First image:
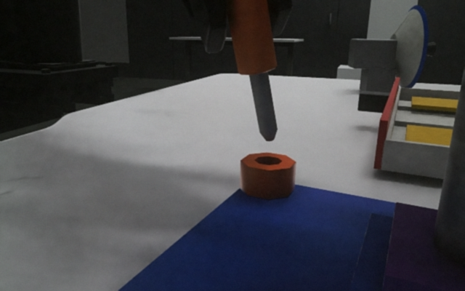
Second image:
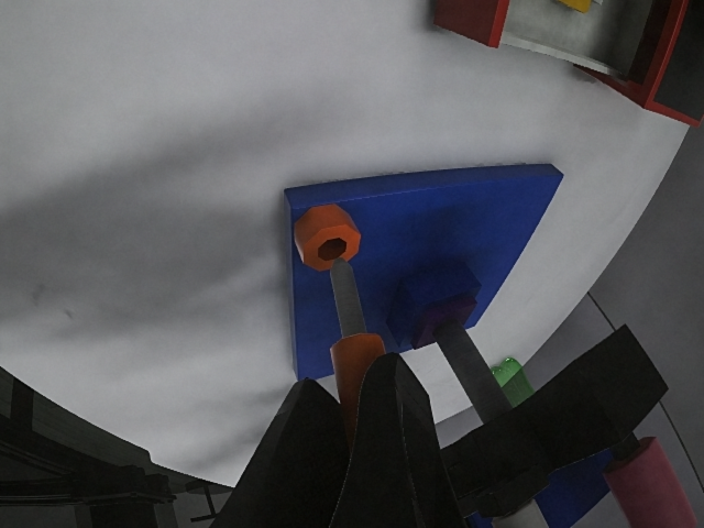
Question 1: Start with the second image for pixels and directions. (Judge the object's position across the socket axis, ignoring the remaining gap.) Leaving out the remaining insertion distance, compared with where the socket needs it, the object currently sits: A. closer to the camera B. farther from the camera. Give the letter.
A
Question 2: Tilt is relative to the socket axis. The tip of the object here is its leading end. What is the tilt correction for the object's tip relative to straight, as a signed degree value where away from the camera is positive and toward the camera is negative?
+5°
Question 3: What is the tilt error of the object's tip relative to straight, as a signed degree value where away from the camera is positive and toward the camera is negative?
-5°
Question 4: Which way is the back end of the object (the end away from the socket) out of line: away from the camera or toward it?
Away from the camera
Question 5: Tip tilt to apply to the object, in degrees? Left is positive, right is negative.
+12°
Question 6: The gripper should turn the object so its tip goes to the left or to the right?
So the tip goes to the left.
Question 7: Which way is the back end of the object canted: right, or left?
It's canted left.
